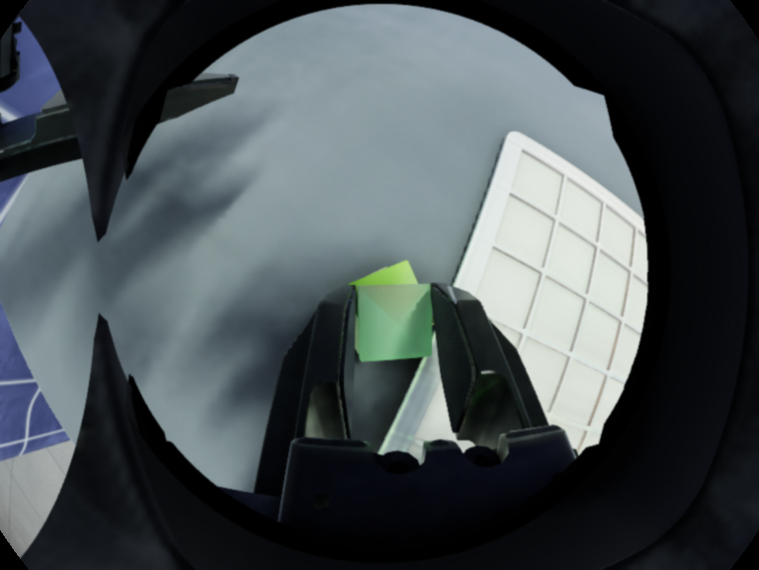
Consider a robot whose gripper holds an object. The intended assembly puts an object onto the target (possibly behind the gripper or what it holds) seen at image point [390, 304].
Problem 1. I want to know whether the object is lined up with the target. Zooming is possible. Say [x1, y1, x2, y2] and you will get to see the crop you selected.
[290, 250, 500, 460]
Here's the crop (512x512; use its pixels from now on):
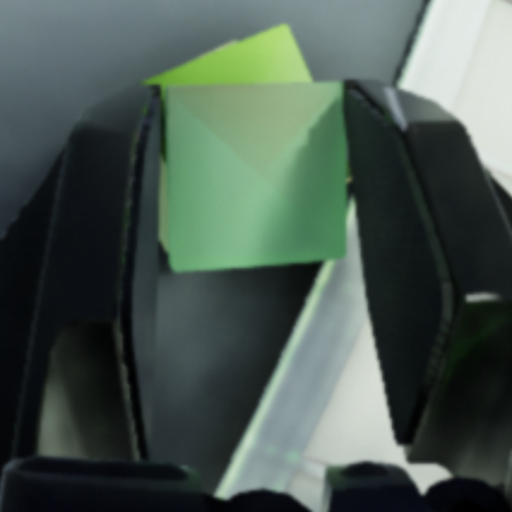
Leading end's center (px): (255, 173)
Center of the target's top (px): (244, 131)
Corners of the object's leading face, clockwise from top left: (163, 85), (338, 81), (340, 254), (168, 267)
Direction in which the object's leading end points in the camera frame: [-0.20, 0.00, 0.98]
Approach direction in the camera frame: [-0.07, 0.15, 0.99]
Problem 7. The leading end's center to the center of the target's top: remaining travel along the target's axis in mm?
Unclear from nearly end-on: about 2 to 15 mm. A look from the side would help.
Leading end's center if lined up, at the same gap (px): (248, 127)
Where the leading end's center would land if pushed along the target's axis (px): (251, 174)
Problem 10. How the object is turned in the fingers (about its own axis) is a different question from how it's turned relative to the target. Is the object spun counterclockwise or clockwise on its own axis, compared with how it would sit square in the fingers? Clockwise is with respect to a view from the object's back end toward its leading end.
Counterclockwise
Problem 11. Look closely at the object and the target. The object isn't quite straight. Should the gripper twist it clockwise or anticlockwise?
anticlockwise
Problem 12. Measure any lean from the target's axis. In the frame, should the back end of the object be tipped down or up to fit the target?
up
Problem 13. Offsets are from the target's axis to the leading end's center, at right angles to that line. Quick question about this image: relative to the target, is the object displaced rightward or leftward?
It's displaced rightward.
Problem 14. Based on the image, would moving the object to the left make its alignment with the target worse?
No
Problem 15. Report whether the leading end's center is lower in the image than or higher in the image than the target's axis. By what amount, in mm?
6.8 mm lower
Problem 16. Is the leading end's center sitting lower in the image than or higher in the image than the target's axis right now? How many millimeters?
6.8 mm lower
